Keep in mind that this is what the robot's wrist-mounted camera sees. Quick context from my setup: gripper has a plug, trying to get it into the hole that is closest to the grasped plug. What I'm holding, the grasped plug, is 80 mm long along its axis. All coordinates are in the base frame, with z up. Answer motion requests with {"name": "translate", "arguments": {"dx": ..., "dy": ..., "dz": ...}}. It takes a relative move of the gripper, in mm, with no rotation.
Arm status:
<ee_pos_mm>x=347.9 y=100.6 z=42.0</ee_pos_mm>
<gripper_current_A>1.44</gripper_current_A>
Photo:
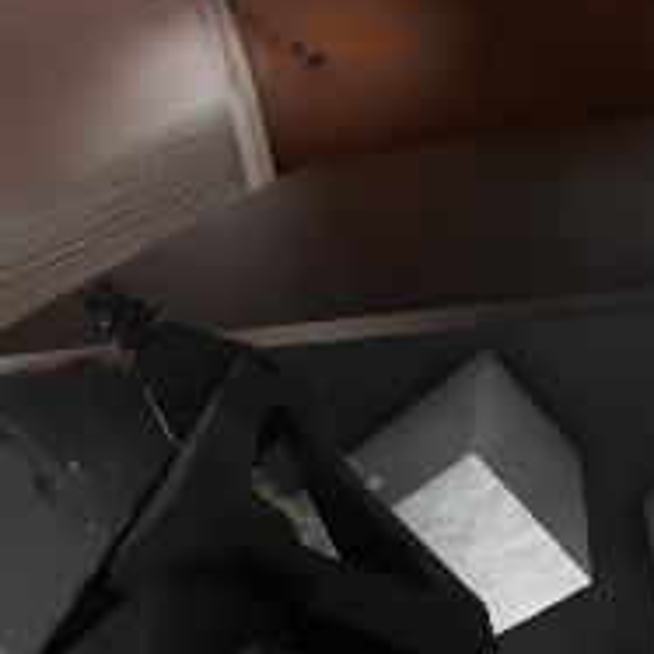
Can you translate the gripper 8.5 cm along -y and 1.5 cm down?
{"name": "translate", "arguments": {"dx": 0.0, "dy": -85.0, "dz": -15.0}}
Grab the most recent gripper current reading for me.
1.44 A
